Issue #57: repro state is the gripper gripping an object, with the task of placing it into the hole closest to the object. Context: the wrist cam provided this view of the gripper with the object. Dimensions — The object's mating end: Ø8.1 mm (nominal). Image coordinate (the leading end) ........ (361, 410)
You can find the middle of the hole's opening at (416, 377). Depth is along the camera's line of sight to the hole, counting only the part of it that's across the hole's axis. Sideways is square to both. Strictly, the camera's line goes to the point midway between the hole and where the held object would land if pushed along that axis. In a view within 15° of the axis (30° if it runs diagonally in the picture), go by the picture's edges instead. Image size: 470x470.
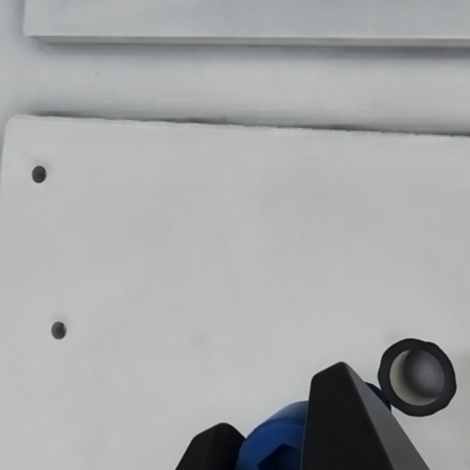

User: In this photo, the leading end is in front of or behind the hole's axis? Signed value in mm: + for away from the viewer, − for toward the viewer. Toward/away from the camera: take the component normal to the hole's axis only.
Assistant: 0

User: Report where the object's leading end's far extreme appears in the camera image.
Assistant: (335, 424)

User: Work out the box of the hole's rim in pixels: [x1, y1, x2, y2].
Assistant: [388, 349, 444, 406]

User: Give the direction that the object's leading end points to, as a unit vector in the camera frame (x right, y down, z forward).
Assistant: [0.37, -0.05, 0.93]

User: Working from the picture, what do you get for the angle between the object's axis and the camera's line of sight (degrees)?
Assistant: 21.0

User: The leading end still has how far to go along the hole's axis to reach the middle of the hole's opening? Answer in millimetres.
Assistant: 32 mm

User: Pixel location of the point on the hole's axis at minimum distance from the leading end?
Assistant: (358, 408)

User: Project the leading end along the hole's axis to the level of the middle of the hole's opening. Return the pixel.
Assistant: (418, 379)
